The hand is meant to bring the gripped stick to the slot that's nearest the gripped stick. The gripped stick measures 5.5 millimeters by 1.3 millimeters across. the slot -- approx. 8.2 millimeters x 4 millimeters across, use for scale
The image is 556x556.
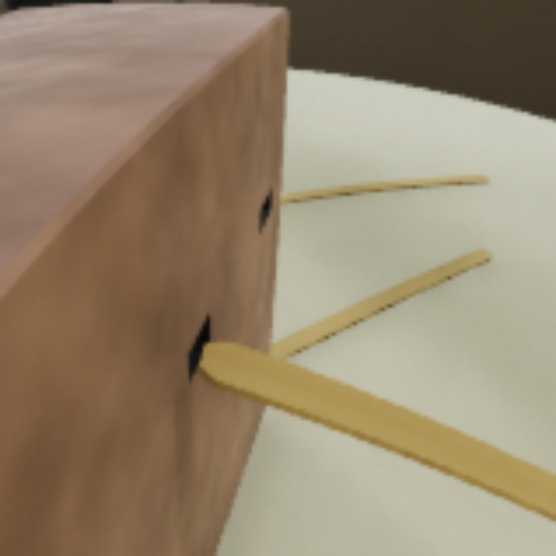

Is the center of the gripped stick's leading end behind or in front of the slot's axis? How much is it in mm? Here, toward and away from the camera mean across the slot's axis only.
9 mm in front
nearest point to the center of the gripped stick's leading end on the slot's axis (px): (219, 349)
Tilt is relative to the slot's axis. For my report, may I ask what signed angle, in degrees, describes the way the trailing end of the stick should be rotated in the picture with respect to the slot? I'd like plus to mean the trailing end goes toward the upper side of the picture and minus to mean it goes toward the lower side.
+8°
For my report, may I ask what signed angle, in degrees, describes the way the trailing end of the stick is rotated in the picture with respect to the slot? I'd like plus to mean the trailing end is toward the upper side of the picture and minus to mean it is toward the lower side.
-8°
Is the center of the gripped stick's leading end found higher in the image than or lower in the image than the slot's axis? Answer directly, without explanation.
lower
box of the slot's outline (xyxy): [189, 313, 209, 380]
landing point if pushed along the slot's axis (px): (179, 353)
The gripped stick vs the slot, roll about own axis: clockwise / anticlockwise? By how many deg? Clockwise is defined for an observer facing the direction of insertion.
Hard to tell from this view: somewhere between 4° anticlockwise and 35° anticlockwise. A closer look or another angle would help.
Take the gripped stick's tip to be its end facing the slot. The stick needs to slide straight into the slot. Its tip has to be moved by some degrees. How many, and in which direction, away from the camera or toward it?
15 degrees, away from the camera.
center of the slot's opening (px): (200, 346)
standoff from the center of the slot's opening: 2 mm
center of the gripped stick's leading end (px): (201, 357)
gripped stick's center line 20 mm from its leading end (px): (376, 420)
